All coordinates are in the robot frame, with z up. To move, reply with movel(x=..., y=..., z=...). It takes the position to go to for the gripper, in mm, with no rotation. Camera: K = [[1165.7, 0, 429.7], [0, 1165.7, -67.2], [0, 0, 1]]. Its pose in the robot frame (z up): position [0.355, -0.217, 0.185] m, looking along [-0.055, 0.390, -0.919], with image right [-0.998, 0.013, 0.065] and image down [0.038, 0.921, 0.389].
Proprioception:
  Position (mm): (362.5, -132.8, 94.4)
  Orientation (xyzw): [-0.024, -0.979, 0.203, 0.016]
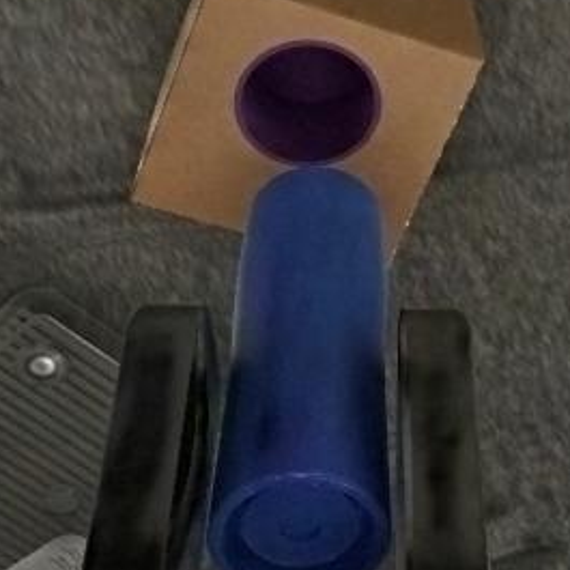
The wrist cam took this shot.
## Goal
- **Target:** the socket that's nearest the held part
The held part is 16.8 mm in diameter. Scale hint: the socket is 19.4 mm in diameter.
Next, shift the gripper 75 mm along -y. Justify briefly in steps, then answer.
Now at (362.5, -132.8, 94.4)
Move by (0.0, -75.0, 0.0)
x: 362.5 + 0.0 = 362.5
y: -132.8 - 75.0 = -207.8
z: 94.4 + 0.0 = 94.4
Final answer: movel(x=362.5, y=-207.8, z=94.4)
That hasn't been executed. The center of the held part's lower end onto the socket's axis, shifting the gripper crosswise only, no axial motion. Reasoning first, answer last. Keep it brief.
Now at (362.5, -132.8, 94.4)
Move by (1.7, 0.4, 0.0)
x: 362.5 + 1.7 = 364.2
y: -132.8 + 0.4 = -132.4
z: 94.4 + 0.0 = 94.4
Final answer: movel(x=364.2, y=-132.4, z=94.4)
